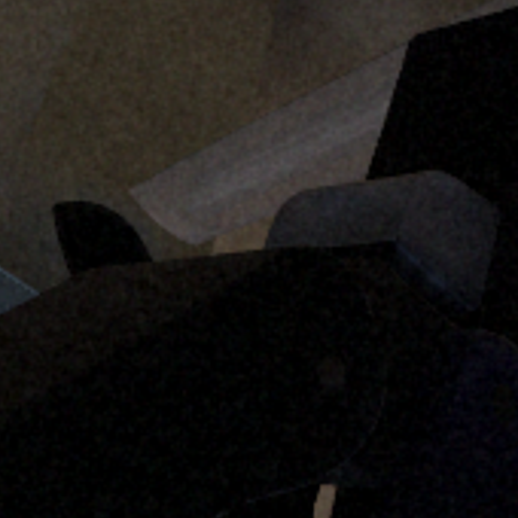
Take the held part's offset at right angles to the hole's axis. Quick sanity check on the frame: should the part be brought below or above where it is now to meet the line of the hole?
Below
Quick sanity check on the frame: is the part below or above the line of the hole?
Above
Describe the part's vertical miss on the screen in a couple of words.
Too far up
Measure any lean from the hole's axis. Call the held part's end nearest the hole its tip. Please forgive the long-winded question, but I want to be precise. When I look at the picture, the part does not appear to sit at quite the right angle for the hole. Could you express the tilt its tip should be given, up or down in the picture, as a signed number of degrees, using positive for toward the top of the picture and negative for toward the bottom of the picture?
+7.7°
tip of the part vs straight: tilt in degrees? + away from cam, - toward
-5.8°
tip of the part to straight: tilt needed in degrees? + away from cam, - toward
+5.8°
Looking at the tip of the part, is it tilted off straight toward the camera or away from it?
Toward
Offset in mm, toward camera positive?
-8.1 mm
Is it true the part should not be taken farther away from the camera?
Yes
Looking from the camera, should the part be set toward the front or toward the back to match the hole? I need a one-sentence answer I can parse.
It should be set toward the front.
